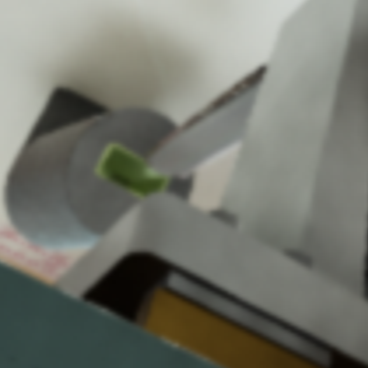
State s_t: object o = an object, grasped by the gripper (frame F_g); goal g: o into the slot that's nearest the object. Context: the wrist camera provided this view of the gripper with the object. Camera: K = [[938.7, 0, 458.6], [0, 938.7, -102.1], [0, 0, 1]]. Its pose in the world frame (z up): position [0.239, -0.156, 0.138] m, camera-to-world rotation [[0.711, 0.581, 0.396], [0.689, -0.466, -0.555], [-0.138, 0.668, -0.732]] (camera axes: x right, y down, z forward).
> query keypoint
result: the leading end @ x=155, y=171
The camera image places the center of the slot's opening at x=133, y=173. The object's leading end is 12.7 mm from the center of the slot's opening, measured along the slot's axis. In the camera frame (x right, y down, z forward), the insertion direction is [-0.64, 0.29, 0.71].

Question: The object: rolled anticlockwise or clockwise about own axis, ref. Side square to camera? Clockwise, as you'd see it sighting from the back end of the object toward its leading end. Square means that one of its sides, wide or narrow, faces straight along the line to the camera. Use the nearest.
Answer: anticlockwise

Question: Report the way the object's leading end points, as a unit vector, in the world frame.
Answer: [0.06, -1.00, -0.02]

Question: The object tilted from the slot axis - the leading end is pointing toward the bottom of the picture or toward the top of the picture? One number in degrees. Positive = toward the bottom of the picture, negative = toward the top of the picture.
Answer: 12

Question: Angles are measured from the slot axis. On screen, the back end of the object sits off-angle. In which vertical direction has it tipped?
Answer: Up

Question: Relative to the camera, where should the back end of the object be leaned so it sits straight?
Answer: Toward the camera

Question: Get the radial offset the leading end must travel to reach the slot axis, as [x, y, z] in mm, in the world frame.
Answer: [-0.2, 0.1, -0.5]
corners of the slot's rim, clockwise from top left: x=113, y=144, x=167, y=174, x=153, y=202, x=98, y=172
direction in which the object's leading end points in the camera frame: [-0.65, 0.49, 0.59]
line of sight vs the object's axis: 31°
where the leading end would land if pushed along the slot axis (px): x=133, y=176
